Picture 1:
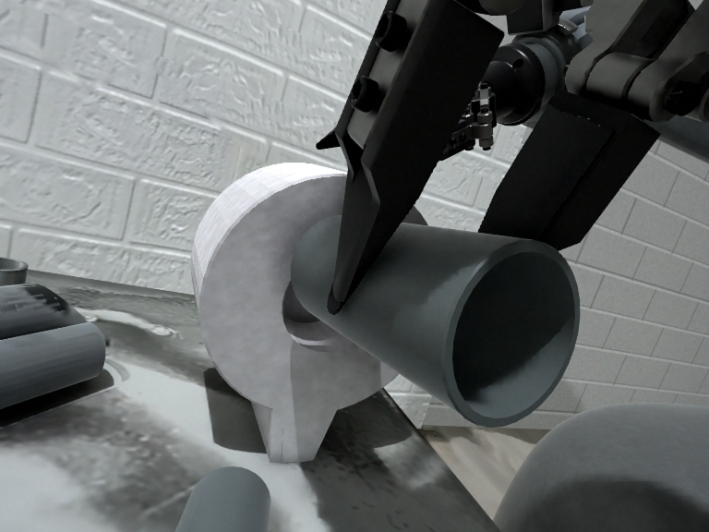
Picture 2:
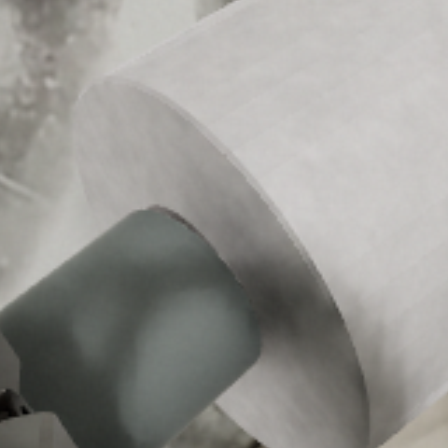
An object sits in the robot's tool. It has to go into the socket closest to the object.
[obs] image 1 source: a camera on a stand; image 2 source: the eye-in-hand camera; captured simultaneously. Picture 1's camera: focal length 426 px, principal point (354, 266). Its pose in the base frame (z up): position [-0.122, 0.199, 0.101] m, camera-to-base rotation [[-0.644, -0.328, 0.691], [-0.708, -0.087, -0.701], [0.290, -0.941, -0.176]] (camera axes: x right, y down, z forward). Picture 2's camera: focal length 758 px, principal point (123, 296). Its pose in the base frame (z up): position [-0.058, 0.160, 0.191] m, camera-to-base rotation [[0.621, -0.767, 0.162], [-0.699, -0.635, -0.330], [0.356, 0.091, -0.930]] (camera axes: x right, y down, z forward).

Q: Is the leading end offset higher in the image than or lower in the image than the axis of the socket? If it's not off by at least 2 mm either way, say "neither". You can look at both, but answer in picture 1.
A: Higher
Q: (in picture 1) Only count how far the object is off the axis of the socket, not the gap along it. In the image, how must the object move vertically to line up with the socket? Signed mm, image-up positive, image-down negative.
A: -14.4 mm
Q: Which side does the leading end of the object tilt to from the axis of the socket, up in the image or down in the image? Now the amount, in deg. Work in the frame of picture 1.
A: Down, 6°
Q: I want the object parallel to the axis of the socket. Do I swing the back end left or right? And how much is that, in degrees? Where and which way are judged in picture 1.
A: Left, 5°
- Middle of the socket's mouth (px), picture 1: (334, 303)
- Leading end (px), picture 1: (340, 268)
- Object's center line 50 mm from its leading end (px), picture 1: (448, 309)
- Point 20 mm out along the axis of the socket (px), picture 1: (358, 328)
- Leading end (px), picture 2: (188, 291)
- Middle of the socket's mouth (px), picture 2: (197, 287)
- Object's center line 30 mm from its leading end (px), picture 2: (52, 403)
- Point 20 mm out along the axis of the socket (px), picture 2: (111, 344)
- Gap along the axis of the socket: 7.0 mm
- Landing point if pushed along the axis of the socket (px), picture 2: (220, 269)
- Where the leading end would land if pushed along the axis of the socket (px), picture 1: (332, 262)
